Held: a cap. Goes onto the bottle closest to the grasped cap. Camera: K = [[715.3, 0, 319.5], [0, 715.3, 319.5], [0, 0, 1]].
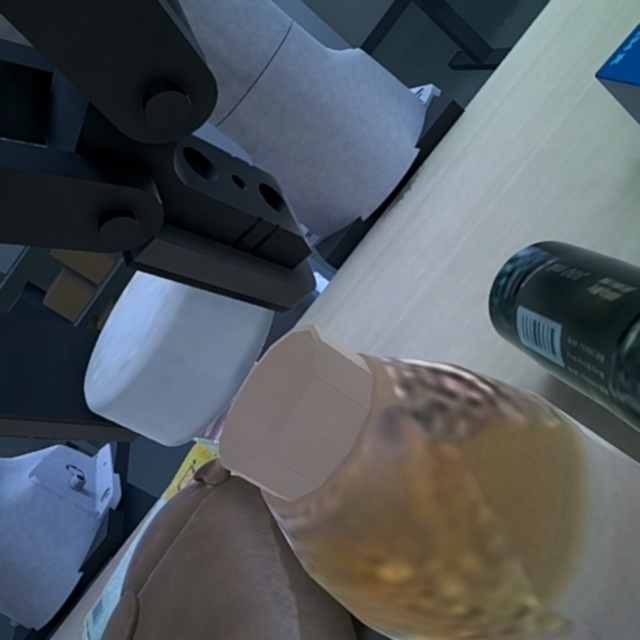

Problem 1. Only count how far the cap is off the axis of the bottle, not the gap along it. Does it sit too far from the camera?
No.

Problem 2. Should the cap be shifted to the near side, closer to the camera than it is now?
No

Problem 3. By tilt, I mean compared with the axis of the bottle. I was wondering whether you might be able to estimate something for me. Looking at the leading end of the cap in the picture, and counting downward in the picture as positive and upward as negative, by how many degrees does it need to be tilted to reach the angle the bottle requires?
+3.0°

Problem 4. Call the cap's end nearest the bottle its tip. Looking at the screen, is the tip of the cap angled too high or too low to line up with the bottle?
Too high

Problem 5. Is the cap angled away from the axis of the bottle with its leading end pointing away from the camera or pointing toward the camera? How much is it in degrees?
4.4° away
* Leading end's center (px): (215, 352)
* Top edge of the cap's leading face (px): (266, 265)
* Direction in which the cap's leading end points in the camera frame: [0.76, 0.48, 0.45]
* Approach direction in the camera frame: [0.76, 0.53, 0.37]
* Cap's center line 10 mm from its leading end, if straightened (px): (171, 325)
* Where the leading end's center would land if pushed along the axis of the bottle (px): (272, 388)
